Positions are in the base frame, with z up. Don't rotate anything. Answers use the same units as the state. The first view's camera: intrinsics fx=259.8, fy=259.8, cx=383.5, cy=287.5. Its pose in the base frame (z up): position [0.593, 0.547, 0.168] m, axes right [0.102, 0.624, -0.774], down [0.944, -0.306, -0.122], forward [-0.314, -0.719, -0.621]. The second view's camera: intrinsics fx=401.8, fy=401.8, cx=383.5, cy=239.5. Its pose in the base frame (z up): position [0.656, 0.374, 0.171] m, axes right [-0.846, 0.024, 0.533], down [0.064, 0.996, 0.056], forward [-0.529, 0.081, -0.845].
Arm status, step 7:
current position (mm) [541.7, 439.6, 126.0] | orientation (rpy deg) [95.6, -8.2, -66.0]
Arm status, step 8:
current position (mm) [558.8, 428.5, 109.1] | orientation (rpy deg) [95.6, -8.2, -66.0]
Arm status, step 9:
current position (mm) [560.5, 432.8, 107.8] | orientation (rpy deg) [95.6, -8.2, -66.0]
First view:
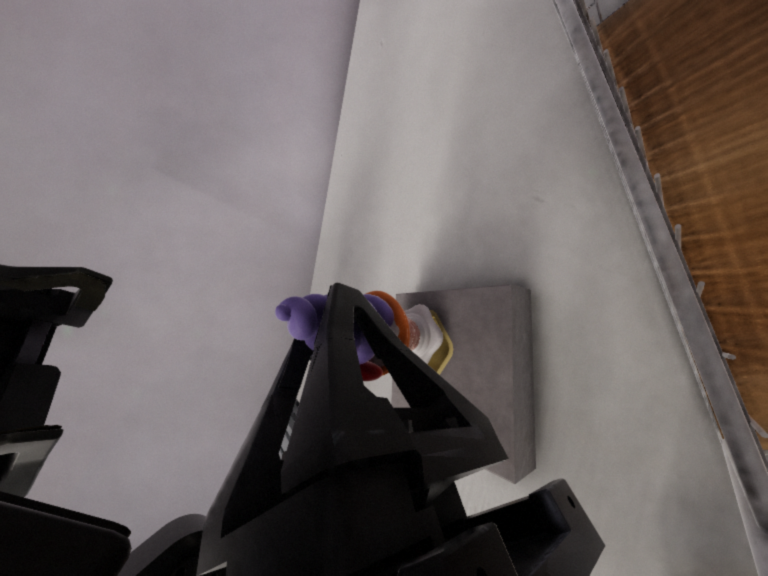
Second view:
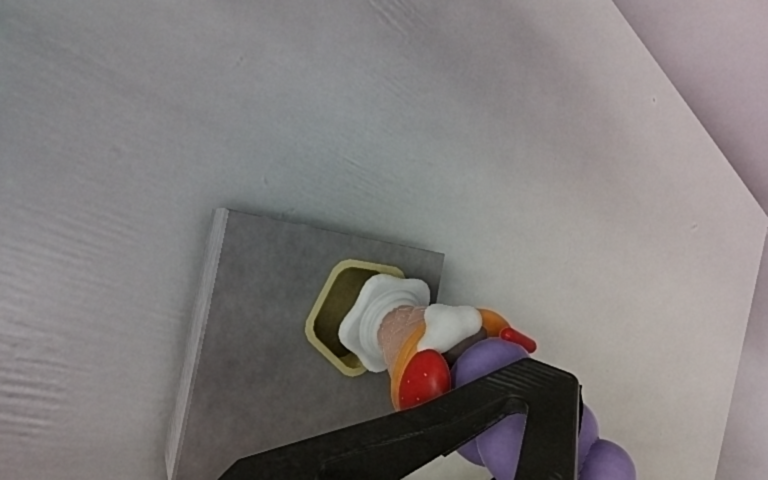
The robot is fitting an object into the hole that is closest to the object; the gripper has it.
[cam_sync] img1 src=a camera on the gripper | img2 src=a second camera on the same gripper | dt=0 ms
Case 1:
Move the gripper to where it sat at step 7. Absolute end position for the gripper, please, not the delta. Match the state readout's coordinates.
[541.7, 439.6, 126.0]
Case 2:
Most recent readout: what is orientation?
[95.6, -8.2, -66.0]
